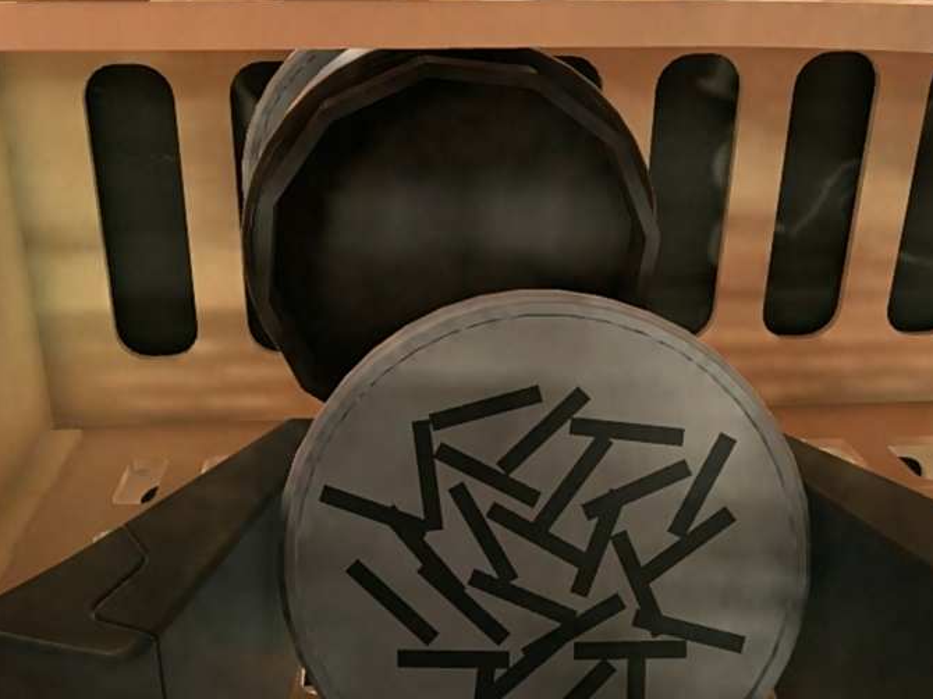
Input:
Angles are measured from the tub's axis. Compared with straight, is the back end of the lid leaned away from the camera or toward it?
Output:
Toward the camera

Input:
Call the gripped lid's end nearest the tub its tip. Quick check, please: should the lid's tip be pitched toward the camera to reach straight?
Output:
Yes

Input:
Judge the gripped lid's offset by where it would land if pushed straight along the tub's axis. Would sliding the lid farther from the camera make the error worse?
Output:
Yes
